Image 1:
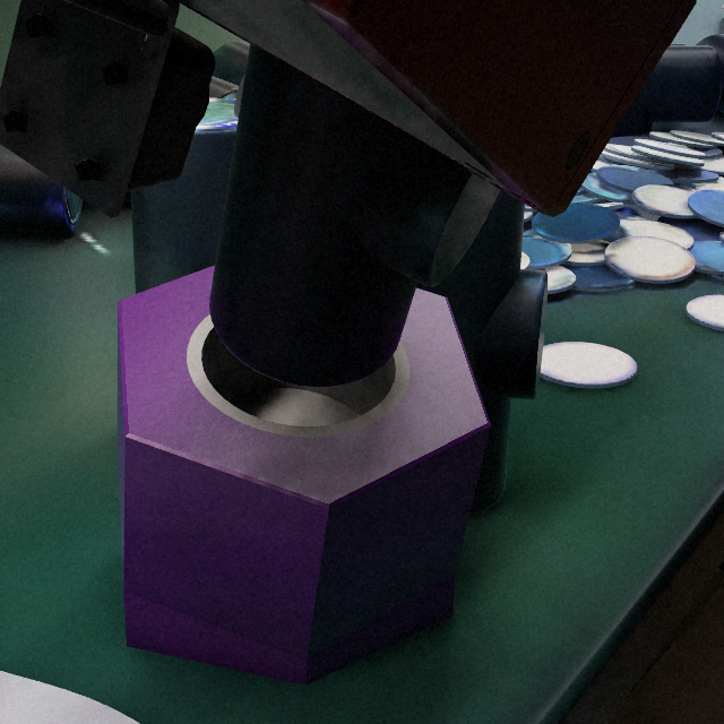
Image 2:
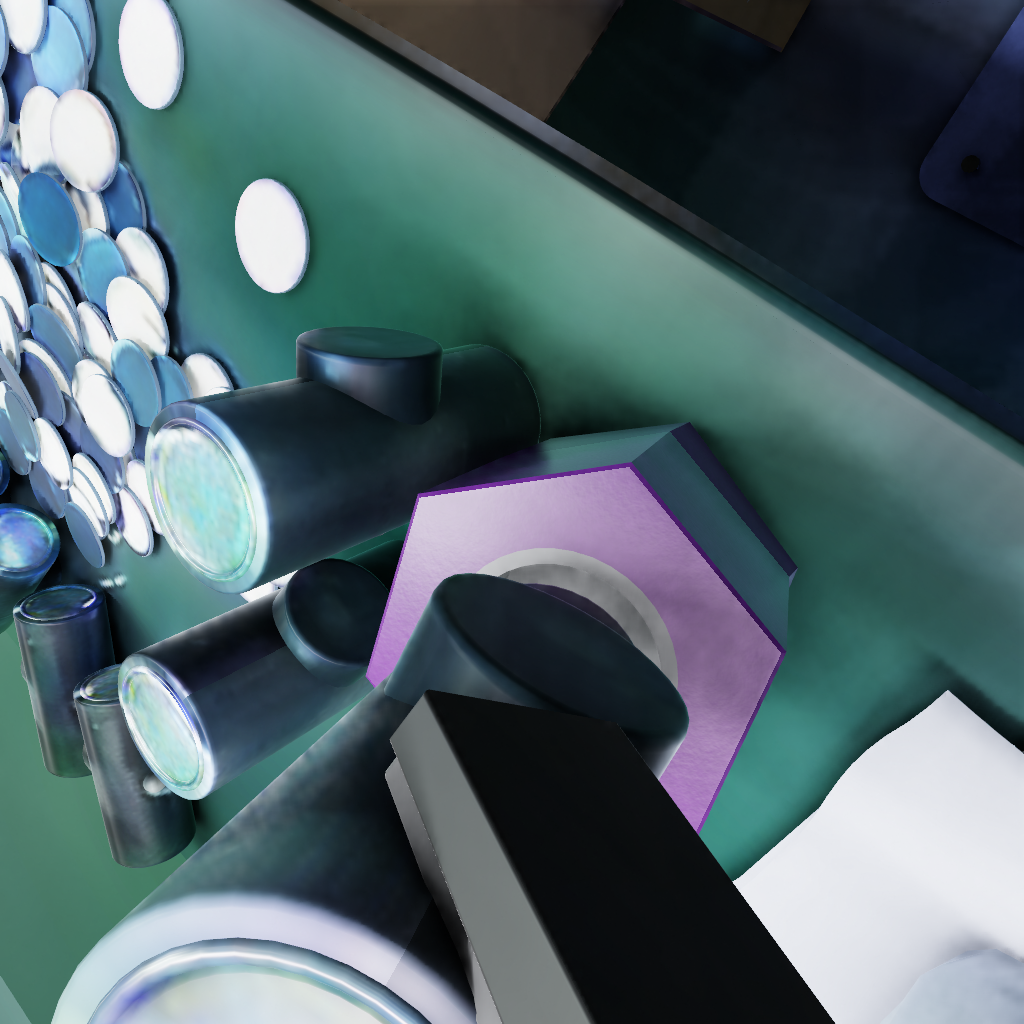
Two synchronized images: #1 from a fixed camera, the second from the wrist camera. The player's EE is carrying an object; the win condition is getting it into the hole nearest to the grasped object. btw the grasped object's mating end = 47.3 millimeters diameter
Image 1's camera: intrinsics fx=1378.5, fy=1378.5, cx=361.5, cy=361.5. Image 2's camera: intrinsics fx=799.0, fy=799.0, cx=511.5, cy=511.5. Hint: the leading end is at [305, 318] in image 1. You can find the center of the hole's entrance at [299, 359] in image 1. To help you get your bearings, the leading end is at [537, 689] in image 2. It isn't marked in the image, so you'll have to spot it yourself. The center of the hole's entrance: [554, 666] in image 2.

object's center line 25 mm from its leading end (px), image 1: [322, 243]
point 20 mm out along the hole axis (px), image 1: [306, 296]
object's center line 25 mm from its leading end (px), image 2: [511, 737]
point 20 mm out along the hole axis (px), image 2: [527, 704]
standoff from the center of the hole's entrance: 13 mm
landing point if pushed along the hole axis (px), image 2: [554, 665]
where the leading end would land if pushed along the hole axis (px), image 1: [300, 360]
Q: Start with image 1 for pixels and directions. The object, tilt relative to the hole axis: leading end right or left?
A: left
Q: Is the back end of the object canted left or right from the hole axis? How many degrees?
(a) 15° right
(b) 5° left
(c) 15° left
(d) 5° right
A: d
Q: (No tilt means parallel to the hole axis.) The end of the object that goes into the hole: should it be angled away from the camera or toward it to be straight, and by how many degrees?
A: Toward the camera, 7°
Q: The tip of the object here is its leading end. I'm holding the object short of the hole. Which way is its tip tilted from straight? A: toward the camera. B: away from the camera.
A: B
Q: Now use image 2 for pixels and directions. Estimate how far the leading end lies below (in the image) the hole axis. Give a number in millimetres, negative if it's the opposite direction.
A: 0
